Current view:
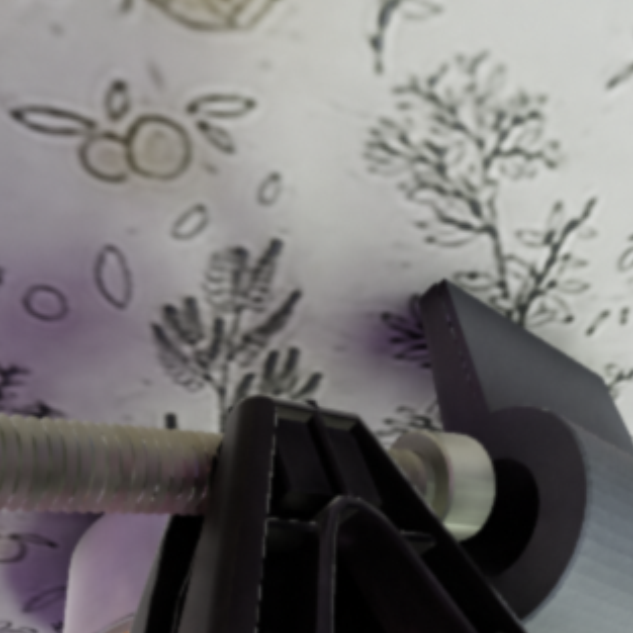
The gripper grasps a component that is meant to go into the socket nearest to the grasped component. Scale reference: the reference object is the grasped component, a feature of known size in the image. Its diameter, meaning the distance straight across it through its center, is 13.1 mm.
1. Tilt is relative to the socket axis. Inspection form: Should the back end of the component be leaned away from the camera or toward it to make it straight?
The back end should be leaned 7° away from the camera.

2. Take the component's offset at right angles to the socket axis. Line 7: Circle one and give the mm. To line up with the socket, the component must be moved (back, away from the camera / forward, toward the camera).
Forward, toward the camera, 3 mm

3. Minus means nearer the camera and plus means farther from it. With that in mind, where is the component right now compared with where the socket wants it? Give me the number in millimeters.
+3 mm

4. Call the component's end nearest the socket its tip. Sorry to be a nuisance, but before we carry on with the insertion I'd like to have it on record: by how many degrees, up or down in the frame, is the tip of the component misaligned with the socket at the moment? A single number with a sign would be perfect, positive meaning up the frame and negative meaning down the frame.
+14°
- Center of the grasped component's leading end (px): (459, 487)
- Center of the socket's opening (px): (490, 518)
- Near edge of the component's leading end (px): (497, 501)
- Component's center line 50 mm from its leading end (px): (57, 465)
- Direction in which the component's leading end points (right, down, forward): [0.71, 0.05, 0.70]
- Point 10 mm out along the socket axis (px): (432, 493)
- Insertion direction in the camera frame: [0.71, 0.32, 0.63]
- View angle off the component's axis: 44°
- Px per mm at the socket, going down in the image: 8.0
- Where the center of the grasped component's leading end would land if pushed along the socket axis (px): (484, 498)
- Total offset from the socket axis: 3 mm
